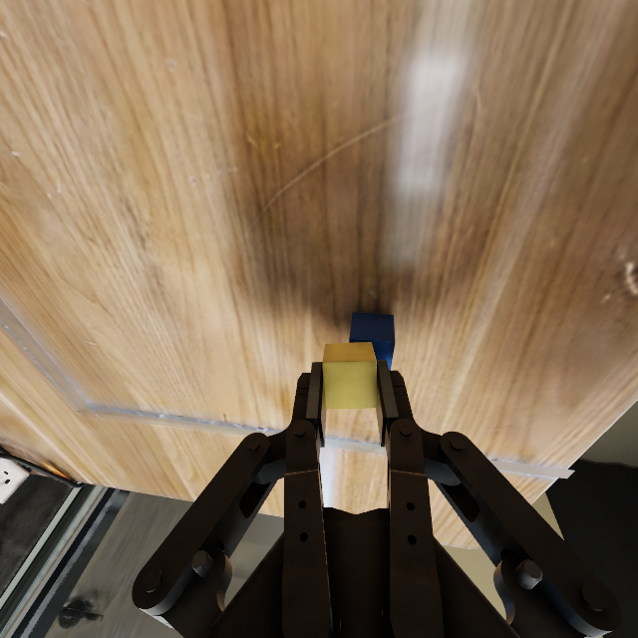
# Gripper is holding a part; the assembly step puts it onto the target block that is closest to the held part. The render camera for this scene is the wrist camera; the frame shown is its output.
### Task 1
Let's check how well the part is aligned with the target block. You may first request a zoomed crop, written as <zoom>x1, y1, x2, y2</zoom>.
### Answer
<zoom>290, 320, 430, 460</zoom>
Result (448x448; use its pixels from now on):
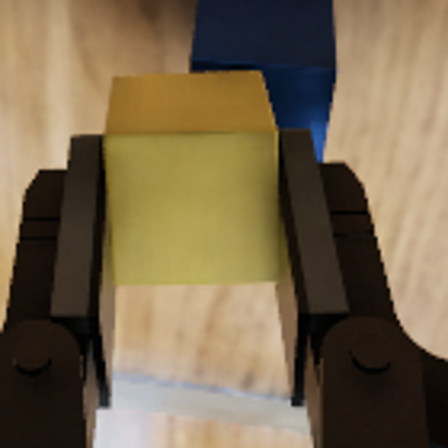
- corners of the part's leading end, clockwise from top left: [111, 74], [261, 69], [264, 205], [119, 209]
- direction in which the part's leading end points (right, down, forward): [0.07, -0.27, 0.96]
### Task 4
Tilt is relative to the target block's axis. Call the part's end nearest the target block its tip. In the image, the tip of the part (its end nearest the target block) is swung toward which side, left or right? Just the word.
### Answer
left
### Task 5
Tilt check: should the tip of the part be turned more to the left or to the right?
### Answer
right
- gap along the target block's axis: 6.7 mm
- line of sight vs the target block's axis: 45.0 degrees
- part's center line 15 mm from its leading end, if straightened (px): [181, 207]
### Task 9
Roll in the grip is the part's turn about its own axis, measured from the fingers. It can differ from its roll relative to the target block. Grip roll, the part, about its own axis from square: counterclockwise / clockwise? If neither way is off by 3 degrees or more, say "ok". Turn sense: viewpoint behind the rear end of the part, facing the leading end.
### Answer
ok
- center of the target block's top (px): [257, 117]
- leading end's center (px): [188, 140]
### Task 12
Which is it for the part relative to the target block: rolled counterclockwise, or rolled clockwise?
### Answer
counterclockwise
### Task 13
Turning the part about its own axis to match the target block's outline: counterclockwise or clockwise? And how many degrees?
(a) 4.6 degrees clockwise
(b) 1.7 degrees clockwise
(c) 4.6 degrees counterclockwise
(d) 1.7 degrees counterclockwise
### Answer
a
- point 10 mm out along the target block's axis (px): [256, 158]
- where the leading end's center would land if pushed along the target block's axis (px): [191, 114]
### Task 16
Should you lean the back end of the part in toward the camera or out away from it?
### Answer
away
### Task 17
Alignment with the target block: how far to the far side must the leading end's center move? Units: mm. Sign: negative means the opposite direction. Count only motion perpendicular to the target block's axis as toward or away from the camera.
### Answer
-0.6
